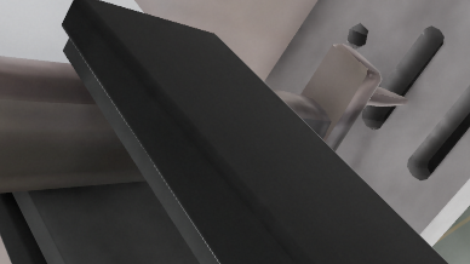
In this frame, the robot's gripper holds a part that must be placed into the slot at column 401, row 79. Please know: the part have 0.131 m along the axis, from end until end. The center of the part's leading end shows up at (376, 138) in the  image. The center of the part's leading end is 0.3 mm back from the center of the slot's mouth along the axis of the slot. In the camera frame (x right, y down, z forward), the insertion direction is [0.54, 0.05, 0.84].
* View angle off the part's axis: 29°
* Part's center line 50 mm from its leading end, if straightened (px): (226, 117)
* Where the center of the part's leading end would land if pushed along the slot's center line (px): (377, 138)
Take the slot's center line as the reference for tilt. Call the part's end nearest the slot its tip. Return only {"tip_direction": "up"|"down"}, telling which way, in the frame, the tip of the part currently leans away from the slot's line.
{"tip_direction": "up"}
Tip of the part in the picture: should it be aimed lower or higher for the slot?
lower
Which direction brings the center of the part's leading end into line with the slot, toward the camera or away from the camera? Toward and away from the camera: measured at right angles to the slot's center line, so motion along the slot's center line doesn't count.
Toward
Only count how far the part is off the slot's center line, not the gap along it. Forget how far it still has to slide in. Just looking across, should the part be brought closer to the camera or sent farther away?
closer
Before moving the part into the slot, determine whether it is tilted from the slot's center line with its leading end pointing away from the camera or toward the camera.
Away
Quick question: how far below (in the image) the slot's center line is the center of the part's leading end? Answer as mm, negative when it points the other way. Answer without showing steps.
15.8
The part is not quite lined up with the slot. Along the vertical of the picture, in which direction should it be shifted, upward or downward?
Upward
